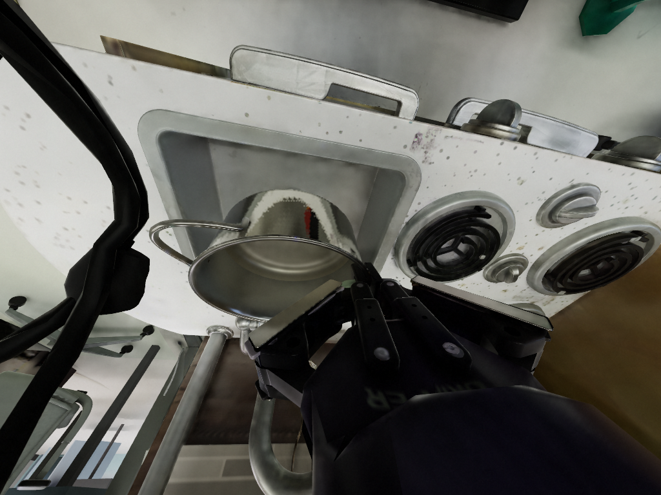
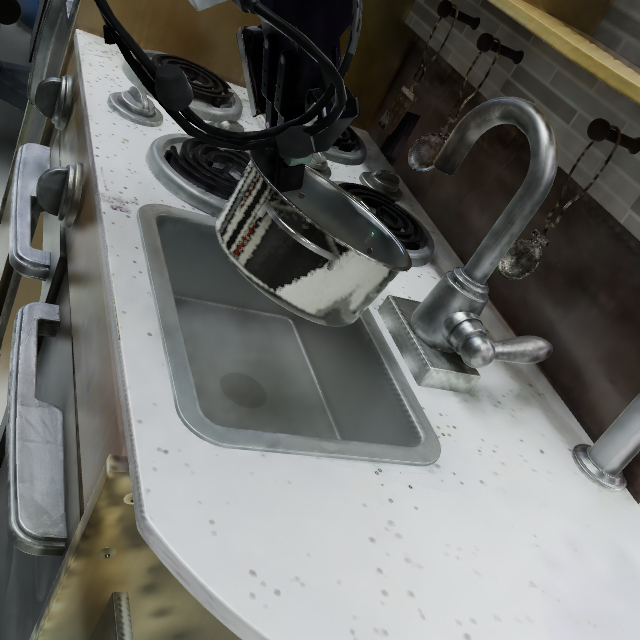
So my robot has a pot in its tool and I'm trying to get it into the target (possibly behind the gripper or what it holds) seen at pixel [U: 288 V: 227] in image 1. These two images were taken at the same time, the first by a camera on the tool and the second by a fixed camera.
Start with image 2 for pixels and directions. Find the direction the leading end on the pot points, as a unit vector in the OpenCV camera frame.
[-0.57, 0.74, 0.34]
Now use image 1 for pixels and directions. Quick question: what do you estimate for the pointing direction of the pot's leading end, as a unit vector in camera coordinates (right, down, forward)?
[-0.05, -0.76, 0.64]
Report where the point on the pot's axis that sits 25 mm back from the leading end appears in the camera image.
(290, 256)
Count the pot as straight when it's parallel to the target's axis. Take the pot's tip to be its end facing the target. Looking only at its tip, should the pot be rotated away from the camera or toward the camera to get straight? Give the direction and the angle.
Away from the camera, 11°
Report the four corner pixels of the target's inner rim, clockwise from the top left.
(151, 126), (411, 173), (365, 283), (197, 267)
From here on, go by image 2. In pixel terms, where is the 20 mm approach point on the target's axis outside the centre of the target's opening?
(292, 298)
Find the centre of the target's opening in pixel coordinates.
(280, 320)
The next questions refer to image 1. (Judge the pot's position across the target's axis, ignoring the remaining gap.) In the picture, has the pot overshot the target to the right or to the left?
It has overshot to the right.
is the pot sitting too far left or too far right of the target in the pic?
too far right
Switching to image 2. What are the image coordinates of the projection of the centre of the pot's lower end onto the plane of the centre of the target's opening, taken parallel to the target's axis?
(264, 310)
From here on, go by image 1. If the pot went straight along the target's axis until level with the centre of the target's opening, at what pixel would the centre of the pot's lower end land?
(295, 220)
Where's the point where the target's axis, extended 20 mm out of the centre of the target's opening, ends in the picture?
(285, 237)
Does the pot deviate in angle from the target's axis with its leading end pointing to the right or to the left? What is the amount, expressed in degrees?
5° left
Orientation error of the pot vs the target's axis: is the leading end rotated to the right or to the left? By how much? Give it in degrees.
5° left
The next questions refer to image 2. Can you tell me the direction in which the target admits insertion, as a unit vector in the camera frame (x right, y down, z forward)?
[-0.43, 0.76, 0.49]
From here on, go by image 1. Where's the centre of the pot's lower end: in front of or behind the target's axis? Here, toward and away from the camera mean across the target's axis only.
in front
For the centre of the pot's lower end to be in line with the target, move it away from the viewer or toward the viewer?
away
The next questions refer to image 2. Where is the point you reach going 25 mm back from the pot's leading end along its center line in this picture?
(302, 248)
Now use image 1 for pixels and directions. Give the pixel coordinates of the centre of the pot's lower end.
(292, 236)
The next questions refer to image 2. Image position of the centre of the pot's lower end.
(282, 276)
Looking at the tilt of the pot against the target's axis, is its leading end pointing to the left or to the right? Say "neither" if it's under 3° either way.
left
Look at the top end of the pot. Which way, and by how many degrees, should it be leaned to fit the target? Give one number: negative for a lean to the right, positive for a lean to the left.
+8°
